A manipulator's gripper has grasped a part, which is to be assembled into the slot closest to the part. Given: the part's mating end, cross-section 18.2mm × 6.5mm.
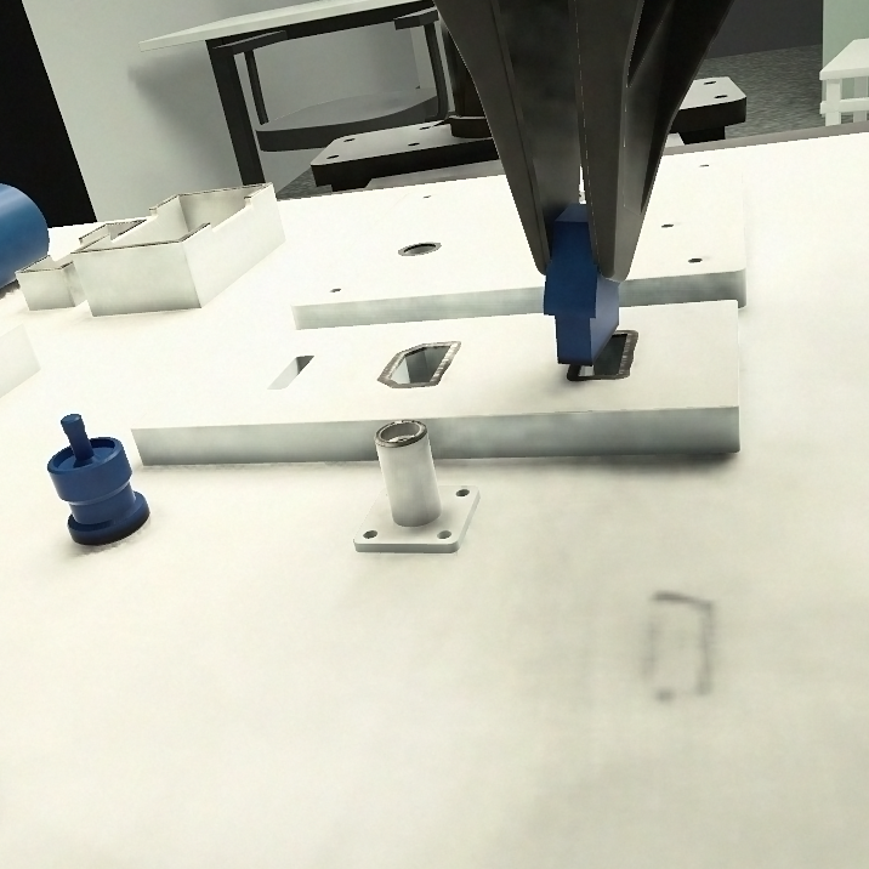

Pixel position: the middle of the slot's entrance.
(603, 354)

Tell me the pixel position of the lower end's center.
(589, 343)

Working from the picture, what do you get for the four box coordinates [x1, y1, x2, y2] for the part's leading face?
[557, 322, 619, 366]

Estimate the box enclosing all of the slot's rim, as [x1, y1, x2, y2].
[576, 333, 628, 376]

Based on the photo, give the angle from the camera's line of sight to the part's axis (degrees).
64

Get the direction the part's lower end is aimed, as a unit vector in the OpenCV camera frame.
[0.13, 0.85, 0.52]

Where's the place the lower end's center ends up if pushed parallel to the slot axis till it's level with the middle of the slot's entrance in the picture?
(590, 357)

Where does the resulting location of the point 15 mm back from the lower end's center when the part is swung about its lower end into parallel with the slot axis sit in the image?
(581, 267)

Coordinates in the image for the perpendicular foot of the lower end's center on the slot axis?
(602, 339)

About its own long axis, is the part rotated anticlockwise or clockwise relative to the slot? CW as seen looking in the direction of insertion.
clockwise

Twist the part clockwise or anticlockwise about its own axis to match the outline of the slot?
anticlockwise

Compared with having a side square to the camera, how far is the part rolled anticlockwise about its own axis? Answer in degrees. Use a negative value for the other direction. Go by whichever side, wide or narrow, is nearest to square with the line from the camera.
-18

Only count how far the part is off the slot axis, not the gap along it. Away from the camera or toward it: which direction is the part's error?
Toward the camera.

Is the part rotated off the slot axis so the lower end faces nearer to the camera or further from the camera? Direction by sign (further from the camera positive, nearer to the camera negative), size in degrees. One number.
3
